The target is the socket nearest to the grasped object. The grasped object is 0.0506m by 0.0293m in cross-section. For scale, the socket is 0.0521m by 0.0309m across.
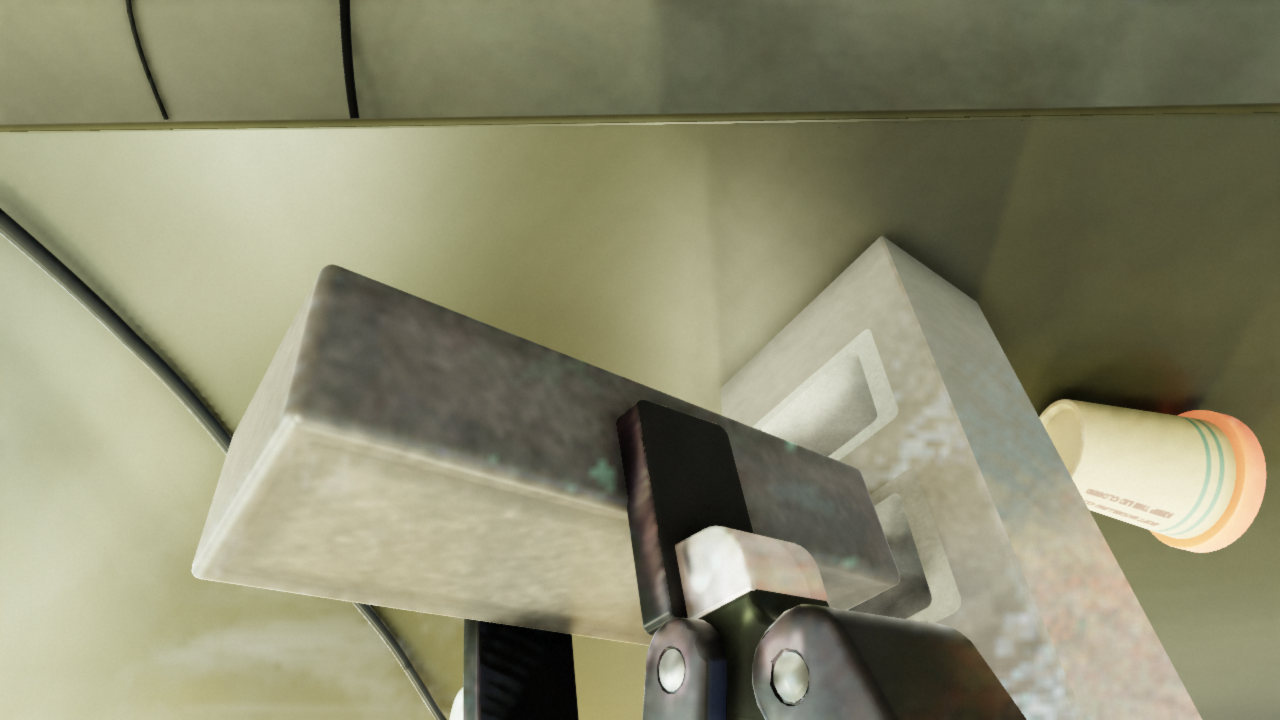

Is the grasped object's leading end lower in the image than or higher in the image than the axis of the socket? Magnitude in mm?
2 mm higher
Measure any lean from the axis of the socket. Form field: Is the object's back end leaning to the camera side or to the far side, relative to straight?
The back end leans 11° to the camera side.
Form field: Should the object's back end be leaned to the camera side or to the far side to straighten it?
The back end should be leaned 11° to the far side.
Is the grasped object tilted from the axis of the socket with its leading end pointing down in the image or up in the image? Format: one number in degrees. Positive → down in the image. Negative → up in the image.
-7
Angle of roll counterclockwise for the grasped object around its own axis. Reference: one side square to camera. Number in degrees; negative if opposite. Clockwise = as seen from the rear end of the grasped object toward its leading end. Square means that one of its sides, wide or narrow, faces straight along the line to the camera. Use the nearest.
34
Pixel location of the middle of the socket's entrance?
[834, 591]
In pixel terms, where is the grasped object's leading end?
[802, 567]
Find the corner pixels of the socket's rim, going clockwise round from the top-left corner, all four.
[761, 581], [899, 489], [934, 604], [771, 690]
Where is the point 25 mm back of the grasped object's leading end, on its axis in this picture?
[727, 547]
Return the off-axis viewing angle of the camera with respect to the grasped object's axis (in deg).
42
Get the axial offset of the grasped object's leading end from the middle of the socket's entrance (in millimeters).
12
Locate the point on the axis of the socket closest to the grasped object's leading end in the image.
[799, 575]
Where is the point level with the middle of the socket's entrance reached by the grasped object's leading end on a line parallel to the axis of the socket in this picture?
[837, 583]
